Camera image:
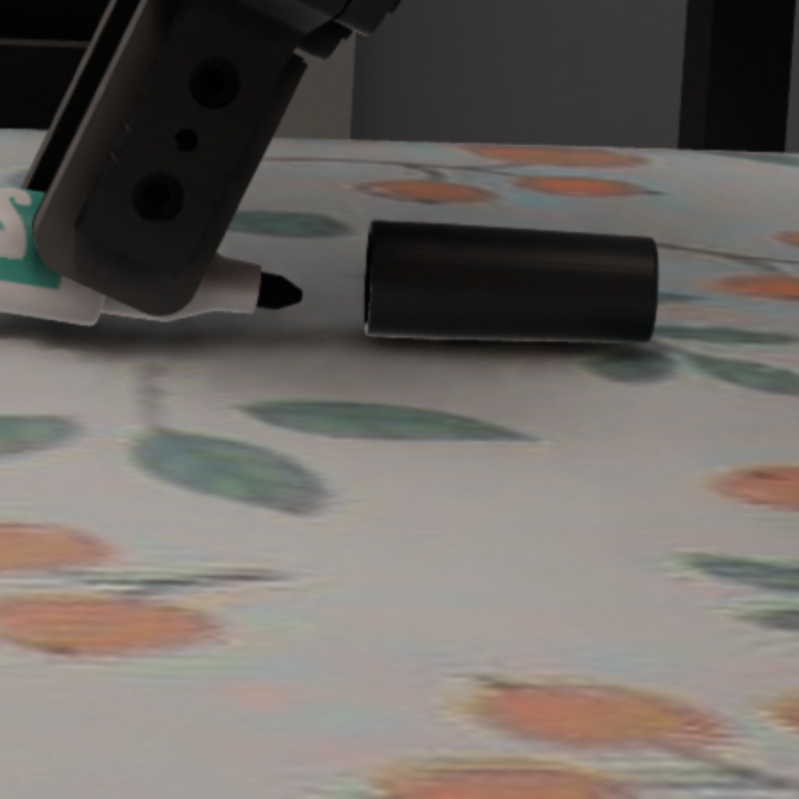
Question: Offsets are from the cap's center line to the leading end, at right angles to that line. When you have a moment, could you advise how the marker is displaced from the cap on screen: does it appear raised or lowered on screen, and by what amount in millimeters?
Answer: Lowered, 2.8 mm
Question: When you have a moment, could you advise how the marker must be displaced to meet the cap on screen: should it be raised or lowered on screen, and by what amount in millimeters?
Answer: Raised, 2.8 mm
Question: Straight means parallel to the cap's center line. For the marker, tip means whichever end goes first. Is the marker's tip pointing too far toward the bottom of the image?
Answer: Yes
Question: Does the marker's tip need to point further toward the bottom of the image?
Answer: No
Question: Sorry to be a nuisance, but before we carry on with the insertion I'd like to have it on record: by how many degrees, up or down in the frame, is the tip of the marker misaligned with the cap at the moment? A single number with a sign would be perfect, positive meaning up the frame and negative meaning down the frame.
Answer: -6.5°
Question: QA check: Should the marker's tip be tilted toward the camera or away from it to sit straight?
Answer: The tip should be tilted 5.1° toward the camera.
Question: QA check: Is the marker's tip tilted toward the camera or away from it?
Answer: The tip is tilted 5.1° away from the camera.
